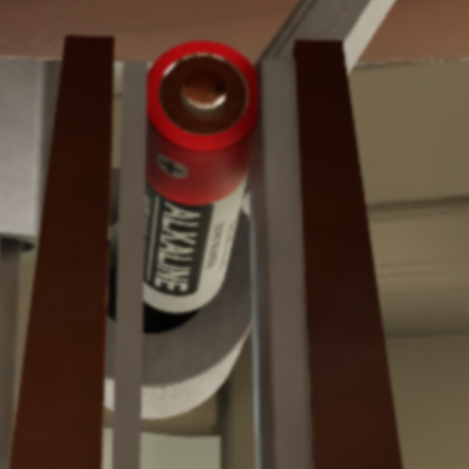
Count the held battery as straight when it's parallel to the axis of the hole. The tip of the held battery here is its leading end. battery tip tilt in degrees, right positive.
-2
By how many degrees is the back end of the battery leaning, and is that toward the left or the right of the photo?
2°, toward the right.
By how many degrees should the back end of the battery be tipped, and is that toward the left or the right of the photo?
2°, toward the left.
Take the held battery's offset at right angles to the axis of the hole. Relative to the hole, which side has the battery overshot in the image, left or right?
Right
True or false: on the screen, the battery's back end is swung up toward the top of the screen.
True
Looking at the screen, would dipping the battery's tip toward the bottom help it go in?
No
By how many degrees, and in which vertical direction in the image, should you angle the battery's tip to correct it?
11° up
